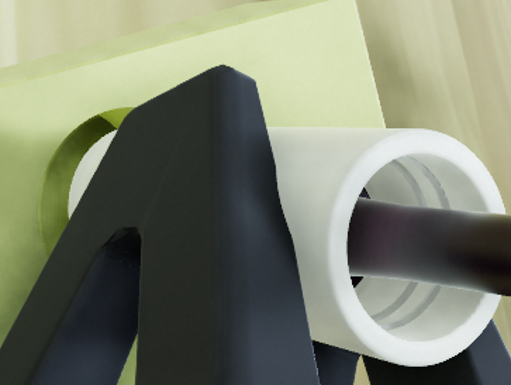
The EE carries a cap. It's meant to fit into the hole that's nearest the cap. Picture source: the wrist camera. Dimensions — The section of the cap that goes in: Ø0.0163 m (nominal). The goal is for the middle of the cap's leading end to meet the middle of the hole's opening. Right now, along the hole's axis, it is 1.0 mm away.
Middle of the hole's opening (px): (133, 209)
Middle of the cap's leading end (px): (136, 205)
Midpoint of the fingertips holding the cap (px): (271, 127)
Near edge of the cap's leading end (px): (67, 191)
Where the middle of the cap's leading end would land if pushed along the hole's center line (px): (132, 204)
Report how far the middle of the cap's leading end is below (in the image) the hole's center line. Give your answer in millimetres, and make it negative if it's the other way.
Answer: -0.4
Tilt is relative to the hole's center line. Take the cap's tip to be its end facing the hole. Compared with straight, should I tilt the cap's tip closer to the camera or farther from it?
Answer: Farther from the camera.
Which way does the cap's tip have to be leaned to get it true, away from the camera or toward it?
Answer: Away
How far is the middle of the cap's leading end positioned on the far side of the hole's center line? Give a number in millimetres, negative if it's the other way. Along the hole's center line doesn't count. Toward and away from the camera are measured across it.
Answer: -0.1
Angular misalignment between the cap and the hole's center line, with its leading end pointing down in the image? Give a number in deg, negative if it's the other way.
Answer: 1
